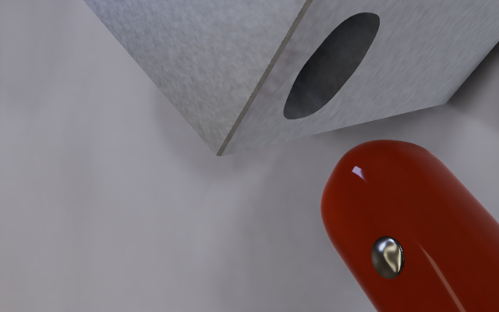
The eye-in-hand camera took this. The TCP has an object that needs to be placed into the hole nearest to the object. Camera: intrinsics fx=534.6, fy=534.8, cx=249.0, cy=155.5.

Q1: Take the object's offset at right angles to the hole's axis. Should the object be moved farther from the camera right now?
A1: Yes
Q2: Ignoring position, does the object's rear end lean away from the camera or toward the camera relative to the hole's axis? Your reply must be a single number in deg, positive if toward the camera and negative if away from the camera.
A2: 19
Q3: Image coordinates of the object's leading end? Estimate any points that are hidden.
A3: (351, 162)
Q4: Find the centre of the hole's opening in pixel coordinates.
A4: (331, 69)
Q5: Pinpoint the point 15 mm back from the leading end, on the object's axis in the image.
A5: (416, 243)
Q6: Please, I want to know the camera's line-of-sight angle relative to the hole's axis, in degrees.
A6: 67°
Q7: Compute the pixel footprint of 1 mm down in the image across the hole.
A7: 6.8
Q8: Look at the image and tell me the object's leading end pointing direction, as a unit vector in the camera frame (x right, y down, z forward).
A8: [-0.40, -0.65, 0.64]
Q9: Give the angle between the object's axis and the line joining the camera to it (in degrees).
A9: 57°
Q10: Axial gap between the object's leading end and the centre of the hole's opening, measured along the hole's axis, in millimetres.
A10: 12.8 mm
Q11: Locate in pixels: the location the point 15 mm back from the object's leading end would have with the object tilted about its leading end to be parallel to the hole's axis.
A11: (431, 243)
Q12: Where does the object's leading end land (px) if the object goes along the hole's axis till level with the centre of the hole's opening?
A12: (293, 103)
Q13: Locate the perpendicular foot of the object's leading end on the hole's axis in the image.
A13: (392, 126)
